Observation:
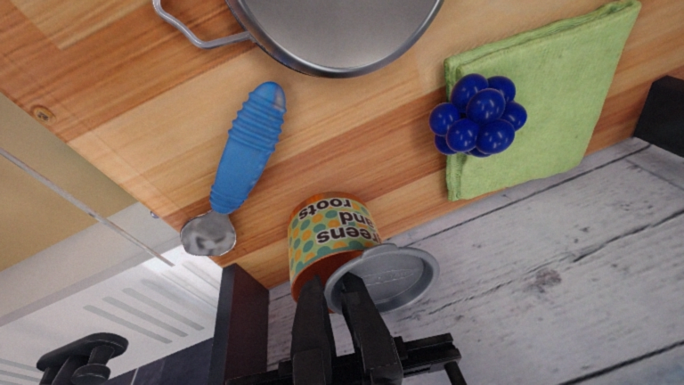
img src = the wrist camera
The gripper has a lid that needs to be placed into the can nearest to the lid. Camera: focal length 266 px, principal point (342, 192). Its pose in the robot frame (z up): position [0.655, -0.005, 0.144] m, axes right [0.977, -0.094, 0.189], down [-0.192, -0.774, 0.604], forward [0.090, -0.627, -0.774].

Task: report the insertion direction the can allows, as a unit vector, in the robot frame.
[0.00, 0.00, -1.00]

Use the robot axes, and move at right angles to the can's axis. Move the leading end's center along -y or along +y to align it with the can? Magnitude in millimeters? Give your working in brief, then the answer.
Move right ≈ -20.9 mm, along [0.99, 0.11, 0.00]
Move to the far side ≈ 6.6 mm, along [0.11, -0.99, 0.00]
y: -20.9 × 0.11 + 6.6 × -0.99 = -8.8 mm
Answer: 8.8 mm -y

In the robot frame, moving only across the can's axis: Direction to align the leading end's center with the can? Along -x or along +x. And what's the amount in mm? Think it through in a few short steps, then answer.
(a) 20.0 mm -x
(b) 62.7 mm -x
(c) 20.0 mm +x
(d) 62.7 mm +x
Move right ≈ -20.9 mm, along [0.99, 0.11, 0.00]
Move to the far side ≈ 6.6 mm, along [0.11, -0.99, 0.00]
x: -20.9 × 0.99 + 6.6 × 0.11 = -20.0 mm
Answer: a

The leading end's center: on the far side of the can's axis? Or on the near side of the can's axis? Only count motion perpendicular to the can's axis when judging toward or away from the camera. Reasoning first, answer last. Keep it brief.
Leading end at (379, 277), can at (344, 285)
Gap along the axis ≈ 5.6 mm
Pushed straight in, it lands at (376, 269)
Its miss has a component of 6.3 px to the near side
Scale that way ≈ 0.96 px/mm
Offset = 6.3 / 0.96 = 6.6 mm
Answer: near side

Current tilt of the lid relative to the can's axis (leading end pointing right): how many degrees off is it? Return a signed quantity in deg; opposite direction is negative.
1

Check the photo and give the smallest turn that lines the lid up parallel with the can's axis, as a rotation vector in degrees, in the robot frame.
[-1, 1, 0]

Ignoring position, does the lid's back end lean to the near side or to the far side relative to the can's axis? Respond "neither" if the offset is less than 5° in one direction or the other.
neither

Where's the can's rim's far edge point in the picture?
(353, 309)

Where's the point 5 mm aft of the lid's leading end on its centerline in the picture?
(381, 285)

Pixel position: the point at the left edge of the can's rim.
(295, 299)

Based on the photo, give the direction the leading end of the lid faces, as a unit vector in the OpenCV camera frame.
[-0.17, -0.63, 0.76]

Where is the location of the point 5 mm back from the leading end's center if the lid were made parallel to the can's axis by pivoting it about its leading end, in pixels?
(382, 285)
